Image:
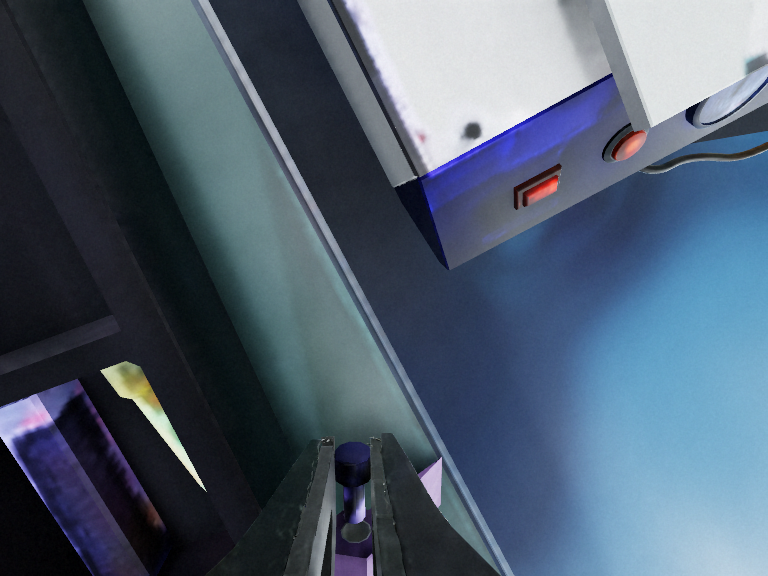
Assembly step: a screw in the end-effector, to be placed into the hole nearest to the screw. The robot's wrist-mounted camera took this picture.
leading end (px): (354, 517)
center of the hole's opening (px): (356, 530)
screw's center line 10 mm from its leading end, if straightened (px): (353, 479)
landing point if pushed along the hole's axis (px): (354, 524)
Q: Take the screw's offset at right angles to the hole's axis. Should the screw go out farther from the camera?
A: No
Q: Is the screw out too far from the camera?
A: Yes
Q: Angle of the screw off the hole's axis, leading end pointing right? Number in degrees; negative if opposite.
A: 0
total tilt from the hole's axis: 1°
